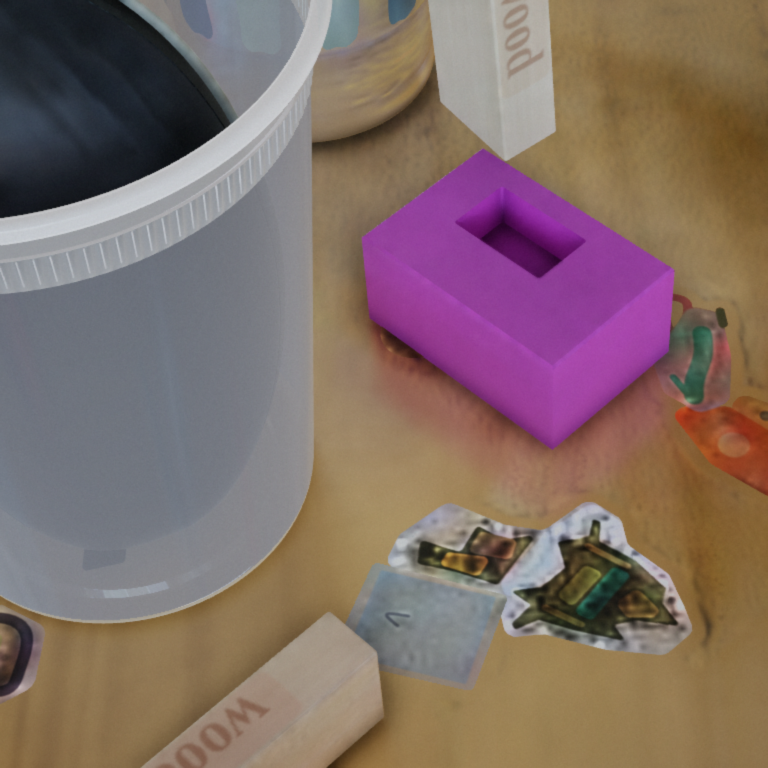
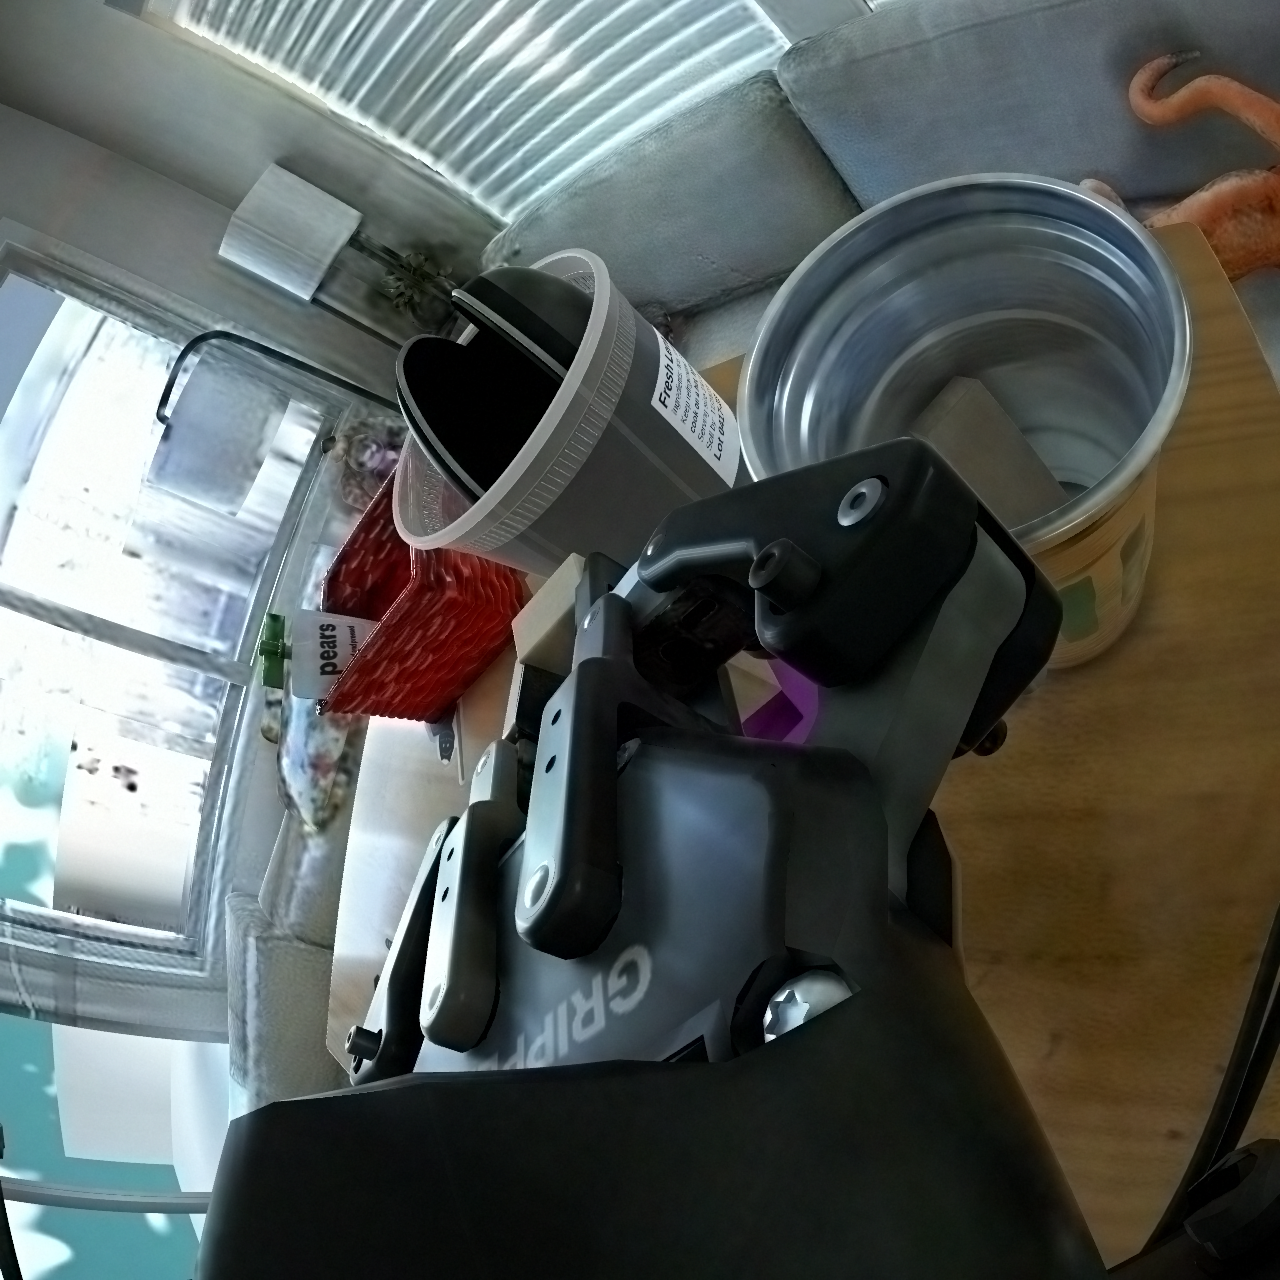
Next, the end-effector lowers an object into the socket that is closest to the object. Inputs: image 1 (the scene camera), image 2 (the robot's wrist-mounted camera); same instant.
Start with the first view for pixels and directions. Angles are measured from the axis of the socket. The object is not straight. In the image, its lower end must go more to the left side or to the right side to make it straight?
left

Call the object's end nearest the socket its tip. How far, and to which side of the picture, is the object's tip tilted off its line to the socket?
3° to the right

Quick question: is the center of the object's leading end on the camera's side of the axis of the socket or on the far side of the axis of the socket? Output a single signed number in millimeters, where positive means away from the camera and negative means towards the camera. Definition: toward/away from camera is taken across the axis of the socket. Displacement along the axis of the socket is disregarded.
9.1

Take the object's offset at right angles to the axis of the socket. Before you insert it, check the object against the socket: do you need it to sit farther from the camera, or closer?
Closer

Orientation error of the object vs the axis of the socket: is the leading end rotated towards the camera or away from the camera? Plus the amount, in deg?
3 degrees away

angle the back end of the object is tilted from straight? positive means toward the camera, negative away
+3°

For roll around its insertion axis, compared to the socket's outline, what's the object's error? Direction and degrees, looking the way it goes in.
Clockwise 10°
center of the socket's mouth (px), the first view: (520,231)
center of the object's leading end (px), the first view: (497,116)
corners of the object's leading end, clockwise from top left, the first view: (439,102), (489,72), (557,132), (505,163)
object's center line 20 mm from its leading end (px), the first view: (491,52)
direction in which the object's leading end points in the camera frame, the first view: [0.11, 0.60, 0.79]
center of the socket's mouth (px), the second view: (764,729)
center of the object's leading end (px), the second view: (743,697)
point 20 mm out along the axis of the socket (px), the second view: (731,717)
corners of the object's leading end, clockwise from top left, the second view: (706,703), (764,654), (783,689), (722,739)
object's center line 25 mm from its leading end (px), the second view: (690,673)
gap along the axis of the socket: 27.8 mm
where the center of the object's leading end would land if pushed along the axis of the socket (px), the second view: (788,715)
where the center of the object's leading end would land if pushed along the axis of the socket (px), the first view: (499,204)

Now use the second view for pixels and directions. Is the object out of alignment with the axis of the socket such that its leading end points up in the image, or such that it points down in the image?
down
